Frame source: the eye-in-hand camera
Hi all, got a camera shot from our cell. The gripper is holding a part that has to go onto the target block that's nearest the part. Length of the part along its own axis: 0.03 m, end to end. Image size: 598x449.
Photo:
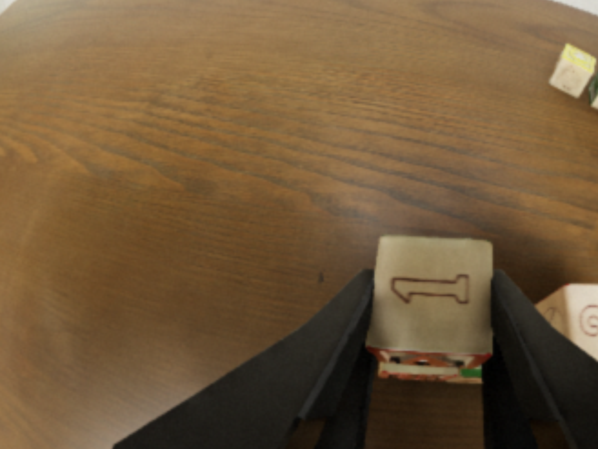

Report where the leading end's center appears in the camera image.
(430, 320)
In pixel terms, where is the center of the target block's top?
(422, 337)
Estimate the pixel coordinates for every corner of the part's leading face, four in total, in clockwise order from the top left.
(389, 273), (477, 278), (475, 368), (379, 362)
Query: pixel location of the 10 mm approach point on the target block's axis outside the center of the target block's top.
(426, 332)
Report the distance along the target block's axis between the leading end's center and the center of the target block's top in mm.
Can't tell exactly when looking along the axis: roughly 24 to 40 mm. A side view would help.
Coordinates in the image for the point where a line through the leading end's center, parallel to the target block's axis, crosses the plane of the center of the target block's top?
(416, 337)
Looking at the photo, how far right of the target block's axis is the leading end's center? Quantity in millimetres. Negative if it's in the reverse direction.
-2.3
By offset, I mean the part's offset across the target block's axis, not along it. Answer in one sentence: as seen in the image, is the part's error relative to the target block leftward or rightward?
Its error is leftward.
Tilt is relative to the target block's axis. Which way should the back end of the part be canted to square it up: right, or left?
It should be canted right.
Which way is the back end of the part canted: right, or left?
It's canted left.
